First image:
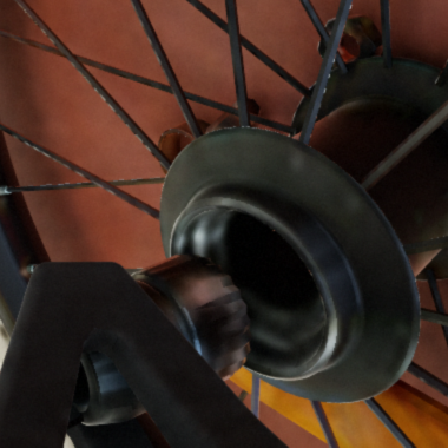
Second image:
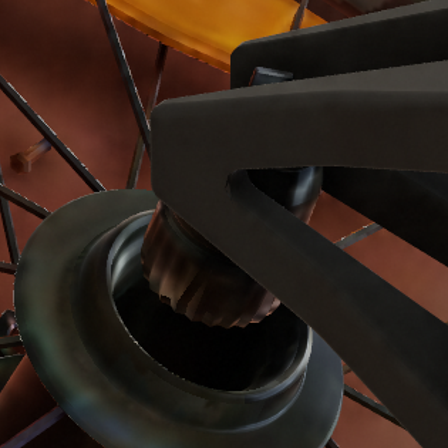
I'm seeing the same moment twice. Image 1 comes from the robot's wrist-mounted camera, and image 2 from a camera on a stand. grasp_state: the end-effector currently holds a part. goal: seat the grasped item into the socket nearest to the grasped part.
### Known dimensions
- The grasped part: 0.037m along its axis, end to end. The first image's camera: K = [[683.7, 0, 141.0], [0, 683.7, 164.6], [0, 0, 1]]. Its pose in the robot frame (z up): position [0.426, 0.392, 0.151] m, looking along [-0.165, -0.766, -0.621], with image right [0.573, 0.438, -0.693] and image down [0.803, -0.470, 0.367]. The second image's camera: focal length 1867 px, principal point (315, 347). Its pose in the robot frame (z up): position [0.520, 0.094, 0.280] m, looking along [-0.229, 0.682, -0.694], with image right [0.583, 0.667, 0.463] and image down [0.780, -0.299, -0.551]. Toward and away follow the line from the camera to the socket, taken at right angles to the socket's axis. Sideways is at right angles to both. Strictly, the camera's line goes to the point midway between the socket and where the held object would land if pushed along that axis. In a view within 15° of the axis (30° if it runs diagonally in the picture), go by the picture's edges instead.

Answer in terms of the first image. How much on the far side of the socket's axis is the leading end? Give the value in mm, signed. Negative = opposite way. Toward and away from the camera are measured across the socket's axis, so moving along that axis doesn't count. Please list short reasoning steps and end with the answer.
The first image: leading end at (211, 311), socket at (242, 292)
The second image: leading end at (208, 281), socket at (209, 300)
Let g be the gap along the axis, d the offset away from the first image's camera, and s the offset downward in the first image
s ≈ -0.9 mm
In the first image it looks 6.7 mm out along the axis: 0.77 g + 0.64 d = 6.7
In the second image it looks 2.4 mm out along the axis: 0.71 g - 0.67 d - 0.23 s = 2.4
Solving: g = 6.1 mm, d = 3.2 mm
=> 3.2
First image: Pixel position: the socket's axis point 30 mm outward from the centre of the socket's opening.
(130, 382)
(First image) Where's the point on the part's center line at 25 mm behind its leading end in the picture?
(99, 360)
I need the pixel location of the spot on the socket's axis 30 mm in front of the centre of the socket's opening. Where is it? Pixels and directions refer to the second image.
(293, 187)
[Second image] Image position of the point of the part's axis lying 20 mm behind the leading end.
(246, 187)
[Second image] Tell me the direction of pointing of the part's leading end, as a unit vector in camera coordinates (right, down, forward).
[-0.32, 0.69, 0.65]
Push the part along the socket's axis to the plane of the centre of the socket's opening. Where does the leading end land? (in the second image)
(192, 303)
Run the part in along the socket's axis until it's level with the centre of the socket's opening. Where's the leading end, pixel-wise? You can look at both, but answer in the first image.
(231, 295)
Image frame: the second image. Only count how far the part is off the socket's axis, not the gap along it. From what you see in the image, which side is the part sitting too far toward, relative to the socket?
The left
